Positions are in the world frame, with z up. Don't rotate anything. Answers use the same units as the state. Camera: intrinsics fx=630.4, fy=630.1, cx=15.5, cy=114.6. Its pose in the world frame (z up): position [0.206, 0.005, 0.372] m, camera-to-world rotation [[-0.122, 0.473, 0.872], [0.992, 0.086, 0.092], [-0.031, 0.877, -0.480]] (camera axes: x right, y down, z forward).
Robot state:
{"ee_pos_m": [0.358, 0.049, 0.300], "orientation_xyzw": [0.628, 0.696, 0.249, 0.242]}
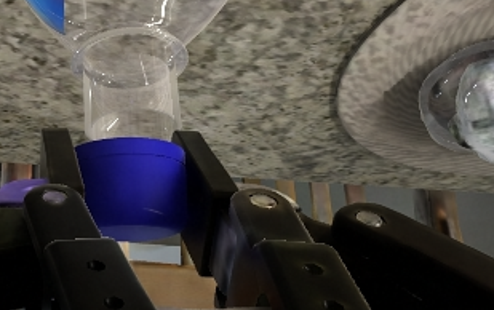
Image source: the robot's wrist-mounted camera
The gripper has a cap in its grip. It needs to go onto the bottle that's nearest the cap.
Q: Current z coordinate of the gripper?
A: 0.300

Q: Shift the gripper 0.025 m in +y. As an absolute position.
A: [0.358, 0.074, 0.300]

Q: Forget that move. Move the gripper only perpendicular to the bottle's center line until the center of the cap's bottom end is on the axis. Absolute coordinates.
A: [0.360, 0.052, 0.300]
